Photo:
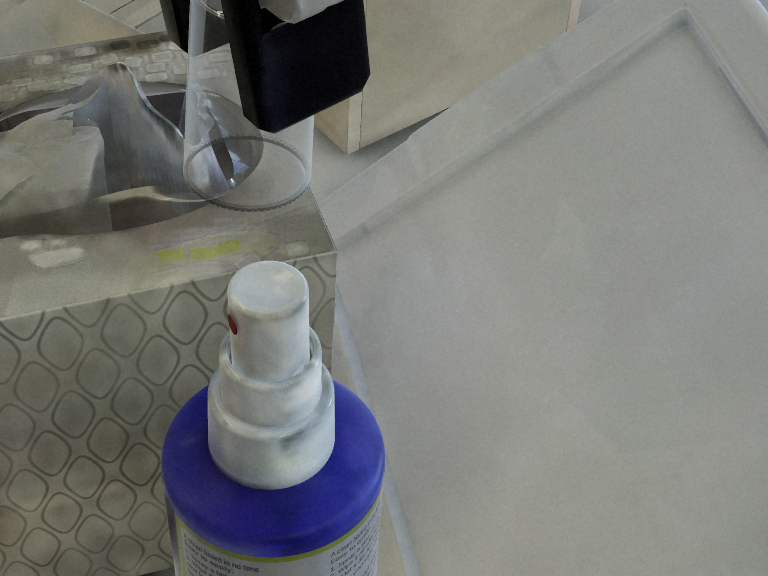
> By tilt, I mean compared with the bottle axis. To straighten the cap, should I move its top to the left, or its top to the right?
Top to the left

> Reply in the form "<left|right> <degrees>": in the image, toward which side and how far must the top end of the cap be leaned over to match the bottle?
left 4.1

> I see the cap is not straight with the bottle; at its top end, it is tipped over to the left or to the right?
It is tipped to the right.

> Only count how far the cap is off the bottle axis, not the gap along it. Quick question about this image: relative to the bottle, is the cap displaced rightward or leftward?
It's displaced leftward.

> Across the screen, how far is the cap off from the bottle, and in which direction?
3 mm to the left

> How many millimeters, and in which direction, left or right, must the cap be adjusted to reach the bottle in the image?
3 mm, right

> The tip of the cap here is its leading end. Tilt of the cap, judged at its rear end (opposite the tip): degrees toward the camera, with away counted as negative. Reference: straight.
-4.6°

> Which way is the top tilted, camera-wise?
Away from the camera.

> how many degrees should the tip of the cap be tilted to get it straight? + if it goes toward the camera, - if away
-4.6°
